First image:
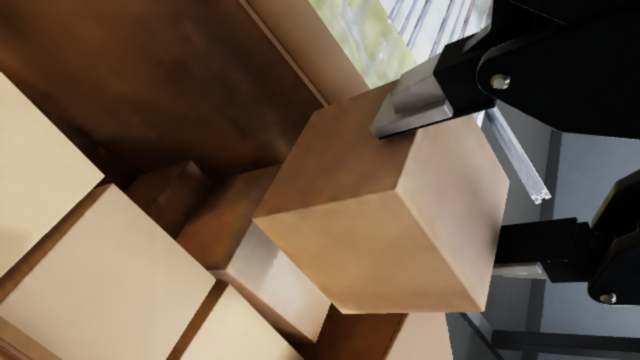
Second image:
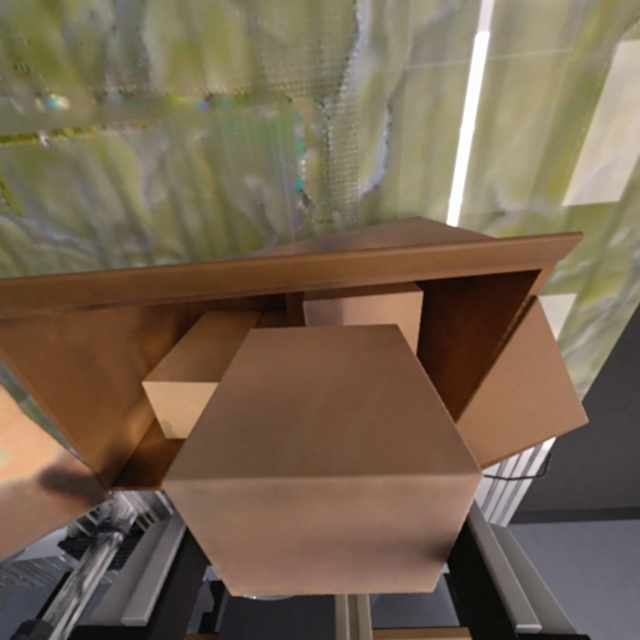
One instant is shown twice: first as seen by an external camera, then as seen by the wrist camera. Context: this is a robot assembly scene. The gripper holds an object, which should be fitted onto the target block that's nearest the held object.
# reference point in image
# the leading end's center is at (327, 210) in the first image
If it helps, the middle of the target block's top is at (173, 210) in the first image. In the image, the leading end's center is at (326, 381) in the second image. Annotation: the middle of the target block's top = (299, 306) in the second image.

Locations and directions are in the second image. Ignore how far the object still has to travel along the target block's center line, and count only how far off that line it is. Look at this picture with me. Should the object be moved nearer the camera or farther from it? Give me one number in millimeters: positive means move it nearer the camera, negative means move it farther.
-5.6 mm
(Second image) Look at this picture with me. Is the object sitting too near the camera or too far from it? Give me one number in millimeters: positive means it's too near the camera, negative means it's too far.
+5.6 mm
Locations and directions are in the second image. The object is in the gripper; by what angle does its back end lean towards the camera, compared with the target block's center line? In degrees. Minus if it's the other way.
0.3
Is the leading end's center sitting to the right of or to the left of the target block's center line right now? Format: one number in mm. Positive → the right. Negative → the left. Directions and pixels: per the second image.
17.9
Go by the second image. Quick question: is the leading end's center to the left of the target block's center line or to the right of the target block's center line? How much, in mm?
right, 17.9 mm
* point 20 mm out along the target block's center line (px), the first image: (196, 205)
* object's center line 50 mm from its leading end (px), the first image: (442, 193)
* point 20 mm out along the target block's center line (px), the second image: (297, 318)
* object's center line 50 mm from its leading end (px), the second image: (331, 514)
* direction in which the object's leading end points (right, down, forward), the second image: [0.00, -0.47, 0.88]
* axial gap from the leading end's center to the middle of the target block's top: 86.6 mm
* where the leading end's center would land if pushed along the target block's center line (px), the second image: (323, 301)
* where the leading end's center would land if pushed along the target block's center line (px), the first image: (202, 229)
